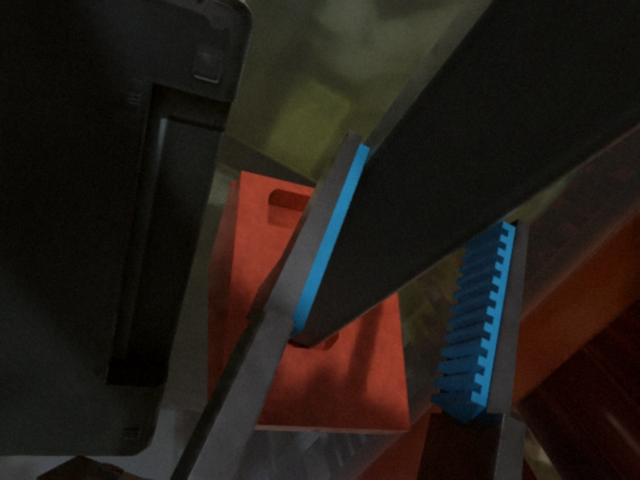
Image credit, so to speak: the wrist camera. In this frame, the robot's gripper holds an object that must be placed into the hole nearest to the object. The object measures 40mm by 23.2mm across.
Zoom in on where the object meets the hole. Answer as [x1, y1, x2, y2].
[190, 100, 520, 430]
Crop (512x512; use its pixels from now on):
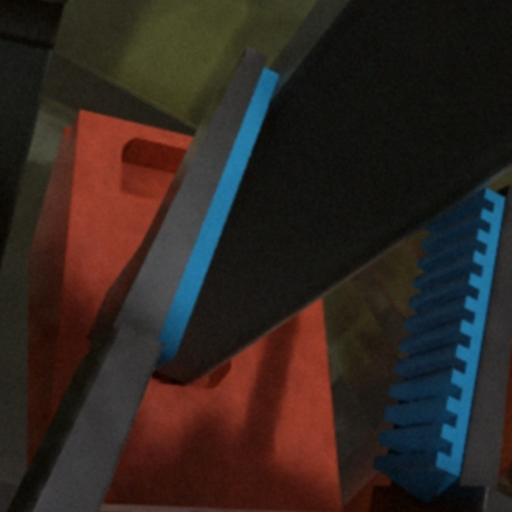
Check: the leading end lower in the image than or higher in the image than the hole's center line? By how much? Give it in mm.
Higher, 1.5 mm
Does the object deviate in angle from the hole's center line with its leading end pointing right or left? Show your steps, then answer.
Leading end at (159,333)
50 mm back along its center line: (223,272)
If it were straight, that would be at (228,272)
The difference has a component of 5.5 px left
At about 3.7 px/mm, that's 5.5 / 3.7 = 1.5 mm
Its back end leans asin(1.5 / 50) = 2° that way, so its leading end points right
=> Right
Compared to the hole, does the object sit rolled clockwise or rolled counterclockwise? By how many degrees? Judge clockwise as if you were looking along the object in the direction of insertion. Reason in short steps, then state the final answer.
Across its leading end, its midline runs from (100,306) to (216,359)
Matched to the hole, that would run from (95,325) to (219,340)
So it's rolled about 18° clockwise
=> Clockwise, 18°
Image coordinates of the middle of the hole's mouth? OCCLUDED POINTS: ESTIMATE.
(172,347)
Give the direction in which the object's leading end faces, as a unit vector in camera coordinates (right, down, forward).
[-0.37, 0.44, 0.82]
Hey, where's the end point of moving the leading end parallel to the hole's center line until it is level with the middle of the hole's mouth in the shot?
(151,339)
